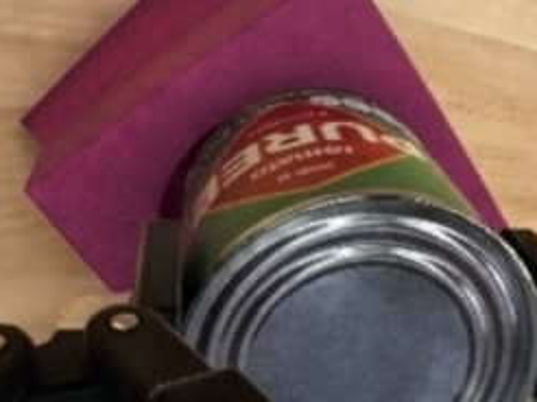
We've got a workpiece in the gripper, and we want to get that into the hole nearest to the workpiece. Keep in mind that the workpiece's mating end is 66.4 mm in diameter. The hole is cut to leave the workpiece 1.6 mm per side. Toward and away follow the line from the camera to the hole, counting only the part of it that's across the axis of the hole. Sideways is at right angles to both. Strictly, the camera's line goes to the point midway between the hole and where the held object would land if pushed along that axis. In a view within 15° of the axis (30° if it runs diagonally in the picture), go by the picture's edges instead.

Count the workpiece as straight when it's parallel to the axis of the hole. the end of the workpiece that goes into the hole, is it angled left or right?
right

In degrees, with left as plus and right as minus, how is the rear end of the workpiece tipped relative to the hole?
+3°

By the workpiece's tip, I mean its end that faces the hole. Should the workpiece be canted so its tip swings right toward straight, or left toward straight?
Left

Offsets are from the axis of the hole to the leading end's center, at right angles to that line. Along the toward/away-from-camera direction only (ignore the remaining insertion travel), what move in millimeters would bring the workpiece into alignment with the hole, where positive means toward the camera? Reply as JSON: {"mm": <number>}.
{"mm": -3}

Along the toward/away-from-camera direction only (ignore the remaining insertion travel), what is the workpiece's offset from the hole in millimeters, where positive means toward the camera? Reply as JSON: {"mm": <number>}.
{"mm": 3}

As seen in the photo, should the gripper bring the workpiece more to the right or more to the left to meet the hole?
It should bring it more to the left.

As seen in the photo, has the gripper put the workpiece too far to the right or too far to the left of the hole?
It has put it too far to the right.

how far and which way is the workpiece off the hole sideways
6 mm right
